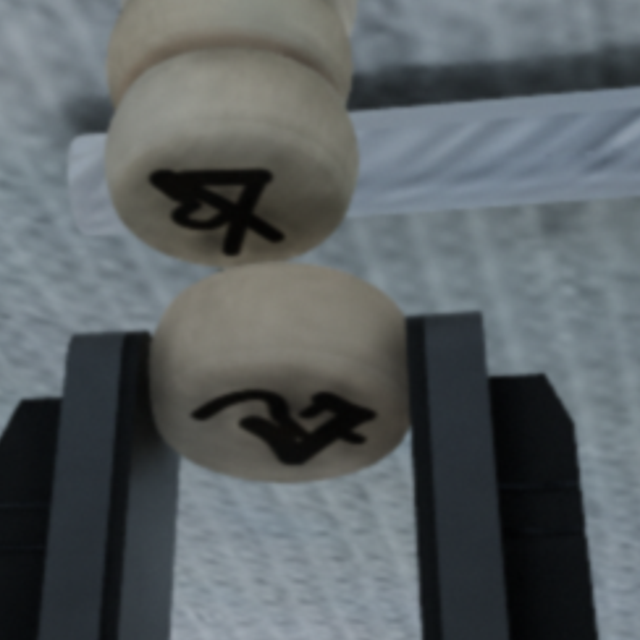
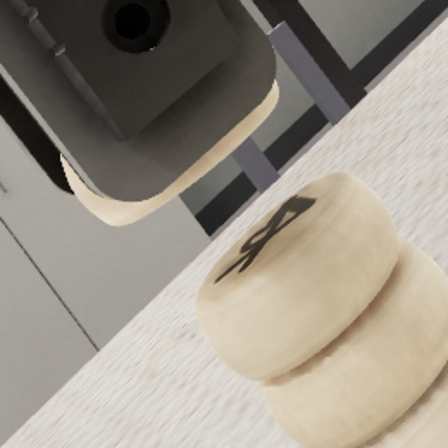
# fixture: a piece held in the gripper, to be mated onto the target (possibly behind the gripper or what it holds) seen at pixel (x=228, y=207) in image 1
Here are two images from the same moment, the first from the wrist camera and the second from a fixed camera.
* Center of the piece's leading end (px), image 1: [283, 327]
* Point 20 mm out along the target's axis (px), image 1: [219, 383]
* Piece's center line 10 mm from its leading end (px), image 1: [281, 418]
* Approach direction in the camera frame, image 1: [0.06, -0.86, 0.51]
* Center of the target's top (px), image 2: [269, 233]
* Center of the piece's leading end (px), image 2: [200, 161]
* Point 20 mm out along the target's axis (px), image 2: [169, 98]
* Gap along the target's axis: 13 mm
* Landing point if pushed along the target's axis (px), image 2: [266, 249]
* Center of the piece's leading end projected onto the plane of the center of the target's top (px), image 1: [286, 219]
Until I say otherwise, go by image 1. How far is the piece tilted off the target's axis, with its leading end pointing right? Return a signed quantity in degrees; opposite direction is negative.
0
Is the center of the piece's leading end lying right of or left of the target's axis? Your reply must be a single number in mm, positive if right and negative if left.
6
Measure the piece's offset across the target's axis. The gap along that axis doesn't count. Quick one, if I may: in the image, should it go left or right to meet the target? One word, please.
left
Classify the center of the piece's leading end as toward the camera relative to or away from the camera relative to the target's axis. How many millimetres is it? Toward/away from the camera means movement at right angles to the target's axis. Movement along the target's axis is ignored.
2 mm away
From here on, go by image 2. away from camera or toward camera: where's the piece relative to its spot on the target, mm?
toward camera, 6 mm
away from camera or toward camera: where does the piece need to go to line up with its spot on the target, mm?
away from camera, 6 mm
